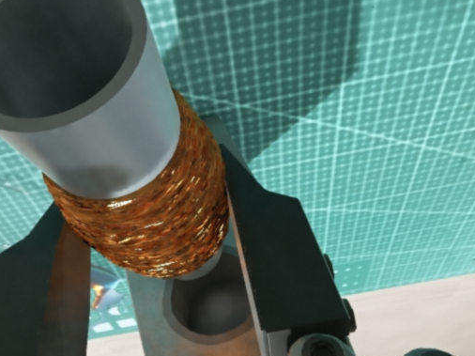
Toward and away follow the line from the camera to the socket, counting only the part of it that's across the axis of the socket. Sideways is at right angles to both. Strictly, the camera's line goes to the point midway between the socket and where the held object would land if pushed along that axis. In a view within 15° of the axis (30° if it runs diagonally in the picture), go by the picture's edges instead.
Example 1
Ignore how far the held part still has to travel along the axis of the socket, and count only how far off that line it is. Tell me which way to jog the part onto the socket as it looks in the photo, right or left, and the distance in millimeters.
Right, 1.2 millimeters

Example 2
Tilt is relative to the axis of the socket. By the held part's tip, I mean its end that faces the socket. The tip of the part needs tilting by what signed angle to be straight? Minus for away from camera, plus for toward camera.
+19°

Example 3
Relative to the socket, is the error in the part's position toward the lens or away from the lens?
Away from the lens

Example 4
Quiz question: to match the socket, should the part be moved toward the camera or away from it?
Toward it
